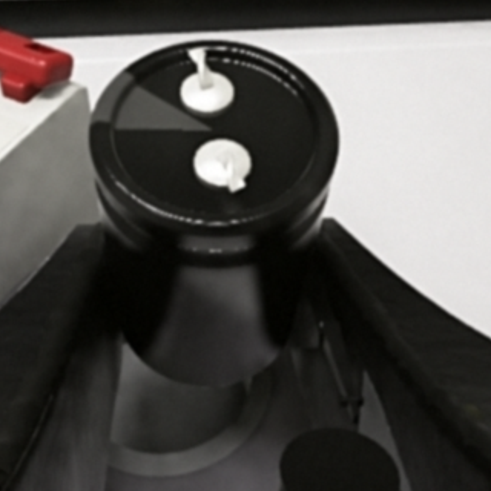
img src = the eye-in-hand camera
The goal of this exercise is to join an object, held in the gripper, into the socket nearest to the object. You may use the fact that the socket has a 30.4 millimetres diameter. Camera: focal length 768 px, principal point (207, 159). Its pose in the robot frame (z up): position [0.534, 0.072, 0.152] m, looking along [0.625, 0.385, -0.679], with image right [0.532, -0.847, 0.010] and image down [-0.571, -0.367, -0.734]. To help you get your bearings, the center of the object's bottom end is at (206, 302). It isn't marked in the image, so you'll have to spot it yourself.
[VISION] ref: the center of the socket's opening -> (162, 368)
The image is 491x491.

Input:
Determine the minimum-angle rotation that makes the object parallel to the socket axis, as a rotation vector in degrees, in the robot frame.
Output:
[-6, 9, 0]

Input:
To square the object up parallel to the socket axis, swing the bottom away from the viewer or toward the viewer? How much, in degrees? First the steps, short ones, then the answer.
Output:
If it were straight, the object would be seen about 37° from end-on
It's seen about 26° from end-on
Its back end leans 37 - 26 = 11° toward the viewer, so its bottom points away from the viewer
=> 11° toward

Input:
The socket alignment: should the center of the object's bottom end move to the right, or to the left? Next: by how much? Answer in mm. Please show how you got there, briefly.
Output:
Bottom at (206, 302), socket at (162, 368)
Gap along the axis ≈ 18.6 mm
Pushed straight in, it lands at (205, 368)
Its miss has a component of 42.5 px to the right
Scale that way ≈ 5.81 px/mm
Offset = 42.5 / 5.81 = 7.3 mm
=> 7.3 mm left

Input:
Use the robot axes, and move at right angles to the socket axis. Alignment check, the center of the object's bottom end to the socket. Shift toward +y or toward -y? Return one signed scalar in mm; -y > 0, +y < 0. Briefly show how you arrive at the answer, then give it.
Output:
Move to the right ≈ -7.3 mm, along [0.56, -0.83, 0.00]
Move away from the viewer ≈ 0.1 mm, along [0.83, 0.56, 0.00]
y: -7.3 × -0.83 + 0.1 × 0.56 = 6.1 mm
=> -6.1

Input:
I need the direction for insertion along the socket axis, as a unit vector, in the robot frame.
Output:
[0.00, 0.00, -1.00]
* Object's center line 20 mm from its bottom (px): (209, 236)
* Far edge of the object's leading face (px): (203, 226)
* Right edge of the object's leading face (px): (295, 300)
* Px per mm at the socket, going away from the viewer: 5.1
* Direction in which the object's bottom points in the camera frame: [-0.02, 0.60, 0.80]
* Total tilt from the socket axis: 11°
